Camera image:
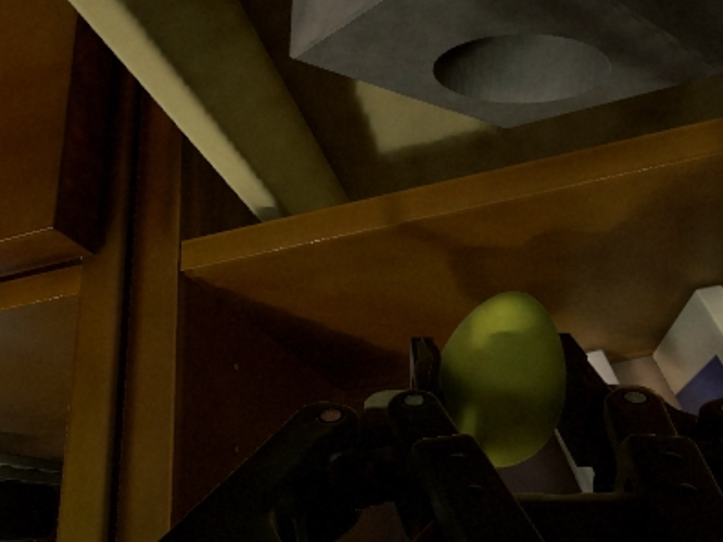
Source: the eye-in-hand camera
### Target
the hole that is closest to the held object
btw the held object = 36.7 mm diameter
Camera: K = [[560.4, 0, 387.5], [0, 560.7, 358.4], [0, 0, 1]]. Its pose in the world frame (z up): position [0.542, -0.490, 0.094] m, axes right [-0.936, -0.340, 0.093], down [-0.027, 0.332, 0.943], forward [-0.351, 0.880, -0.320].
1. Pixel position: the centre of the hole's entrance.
[519, 73]

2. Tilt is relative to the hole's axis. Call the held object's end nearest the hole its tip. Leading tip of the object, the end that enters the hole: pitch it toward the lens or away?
Away

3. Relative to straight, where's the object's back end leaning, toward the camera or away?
It's leaning away from the camera.

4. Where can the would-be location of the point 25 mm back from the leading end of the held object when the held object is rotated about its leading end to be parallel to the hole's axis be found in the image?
[509, 394]

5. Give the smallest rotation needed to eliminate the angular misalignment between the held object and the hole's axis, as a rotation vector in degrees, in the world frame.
[28, 9, -5]

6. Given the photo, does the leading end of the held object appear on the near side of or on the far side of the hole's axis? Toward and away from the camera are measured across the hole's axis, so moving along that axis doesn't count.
far side

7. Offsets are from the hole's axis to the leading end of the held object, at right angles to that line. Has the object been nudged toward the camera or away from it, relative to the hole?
Away from it

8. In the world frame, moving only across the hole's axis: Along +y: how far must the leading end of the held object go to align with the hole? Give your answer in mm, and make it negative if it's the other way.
-3.1

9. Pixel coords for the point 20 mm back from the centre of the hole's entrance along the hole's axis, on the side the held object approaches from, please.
[510, 165]

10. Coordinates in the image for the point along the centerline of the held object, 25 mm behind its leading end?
[501, 374]

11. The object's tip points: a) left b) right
b

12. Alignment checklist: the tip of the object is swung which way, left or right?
right

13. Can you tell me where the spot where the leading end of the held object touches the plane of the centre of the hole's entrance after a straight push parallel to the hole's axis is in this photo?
[541, 86]

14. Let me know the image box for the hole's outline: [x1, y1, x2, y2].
[433, 34, 610, 103]

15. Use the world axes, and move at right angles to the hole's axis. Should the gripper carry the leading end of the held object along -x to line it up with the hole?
no

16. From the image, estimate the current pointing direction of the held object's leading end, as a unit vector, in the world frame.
[0.17, -0.82, -0.55]

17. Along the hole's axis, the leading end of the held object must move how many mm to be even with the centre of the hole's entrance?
49.6 mm

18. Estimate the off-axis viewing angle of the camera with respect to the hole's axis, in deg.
70

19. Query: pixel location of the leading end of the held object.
[519, 295]

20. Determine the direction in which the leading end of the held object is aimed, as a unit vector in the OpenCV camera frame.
[0.07, -0.80, -0.60]

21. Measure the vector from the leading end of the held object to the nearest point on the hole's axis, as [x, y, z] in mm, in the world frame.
[8.5, -3.1, 1.6]

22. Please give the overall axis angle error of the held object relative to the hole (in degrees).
30
